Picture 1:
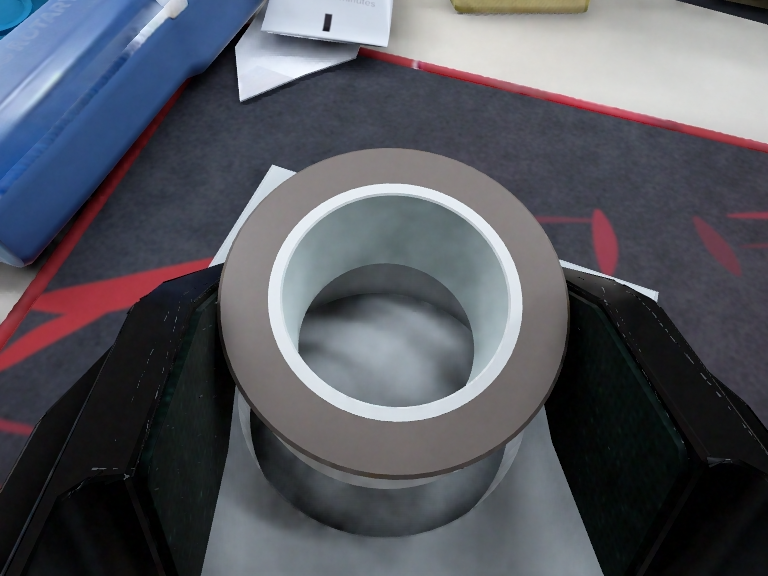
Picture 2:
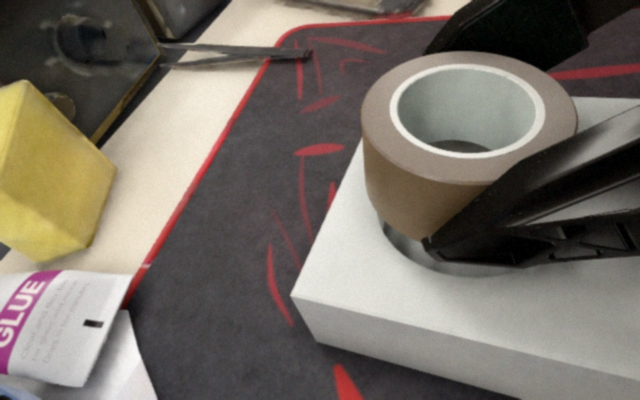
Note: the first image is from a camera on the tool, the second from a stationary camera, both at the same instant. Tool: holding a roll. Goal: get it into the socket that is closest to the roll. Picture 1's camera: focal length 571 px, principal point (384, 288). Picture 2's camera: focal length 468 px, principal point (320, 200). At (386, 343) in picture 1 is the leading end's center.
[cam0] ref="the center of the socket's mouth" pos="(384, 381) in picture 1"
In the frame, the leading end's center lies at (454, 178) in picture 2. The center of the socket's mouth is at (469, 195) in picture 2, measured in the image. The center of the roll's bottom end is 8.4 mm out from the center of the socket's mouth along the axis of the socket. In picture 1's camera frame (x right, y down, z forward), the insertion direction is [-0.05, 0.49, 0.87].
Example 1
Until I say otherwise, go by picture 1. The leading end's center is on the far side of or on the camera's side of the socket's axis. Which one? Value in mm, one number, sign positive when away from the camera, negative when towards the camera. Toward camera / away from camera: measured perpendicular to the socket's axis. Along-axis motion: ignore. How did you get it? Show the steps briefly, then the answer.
Picture 1: leading end at (386, 343), socket at (384, 381)
Picture 2: leading end at (454, 178), socket at (469, 195)
Let g be the gap along the axis, d the offset away from picture 1's camera, and s the offset to the right in picture 1
s ≈ -0.6 mm
In picture 1 it looks 6.6 mm out along the axis: 0.35 g + 0.94 d + 0.01 s = 6.6
In picture 2 it looks 4.9 mm out along the axis: 0.65 g - 0.02 d + 0.76 s = 4.9
Solving: g = 8.4 mm, d = 3.9 mm
Answer: 3.9

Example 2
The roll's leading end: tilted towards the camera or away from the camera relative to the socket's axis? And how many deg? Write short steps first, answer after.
If it were straight, the roll would be seen about 24° from end-on
It's seen about 17° from end-on
Its top leans 24 - 17 = 7° towards the camera, so its leading end points away from the camera
Answer: away, 7°

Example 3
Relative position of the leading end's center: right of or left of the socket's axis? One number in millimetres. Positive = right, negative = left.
-0.6

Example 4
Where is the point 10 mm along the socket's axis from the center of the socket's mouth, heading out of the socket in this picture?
(387, 361)

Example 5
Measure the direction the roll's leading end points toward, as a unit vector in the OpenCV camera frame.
[-0.05, 0.37, 0.93]

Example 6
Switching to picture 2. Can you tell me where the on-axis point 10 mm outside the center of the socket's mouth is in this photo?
(469, 172)

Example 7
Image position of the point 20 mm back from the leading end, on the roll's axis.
(462, 122)

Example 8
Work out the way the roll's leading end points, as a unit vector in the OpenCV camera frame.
[0.12, 0.65, 0.75]

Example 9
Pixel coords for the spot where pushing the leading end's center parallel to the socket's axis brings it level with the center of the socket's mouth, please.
(455, 198)

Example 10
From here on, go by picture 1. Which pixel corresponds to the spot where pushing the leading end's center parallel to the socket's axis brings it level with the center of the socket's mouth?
(384, 361)

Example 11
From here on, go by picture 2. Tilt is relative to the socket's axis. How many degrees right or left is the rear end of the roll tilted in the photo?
7° right.
